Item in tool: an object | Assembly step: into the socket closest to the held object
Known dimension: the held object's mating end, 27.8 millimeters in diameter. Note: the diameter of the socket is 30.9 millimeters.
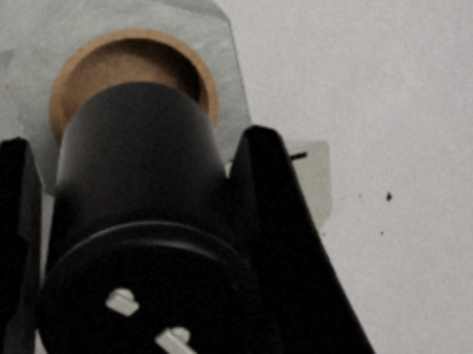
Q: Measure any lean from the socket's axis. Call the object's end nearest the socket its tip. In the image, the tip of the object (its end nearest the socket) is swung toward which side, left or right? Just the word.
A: right
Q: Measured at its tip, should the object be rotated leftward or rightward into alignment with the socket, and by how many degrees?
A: Leftward, 4°
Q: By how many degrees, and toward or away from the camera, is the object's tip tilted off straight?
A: 7 degrees, toward the camera.
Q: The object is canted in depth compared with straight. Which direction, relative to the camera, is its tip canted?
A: Toward the camera
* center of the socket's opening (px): (134,112)
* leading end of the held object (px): (139,147)
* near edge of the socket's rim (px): (119,39)
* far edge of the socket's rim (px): (148,178)
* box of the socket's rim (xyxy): [58, 37, 209, 179]
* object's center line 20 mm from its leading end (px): (143,213)
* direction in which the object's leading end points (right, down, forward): [-0.05, -0.52, 0.85]
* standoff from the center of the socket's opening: 18 mm
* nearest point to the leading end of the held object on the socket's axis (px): (142,146)
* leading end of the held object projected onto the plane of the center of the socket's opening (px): (132,112)
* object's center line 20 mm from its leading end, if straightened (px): (150,198)
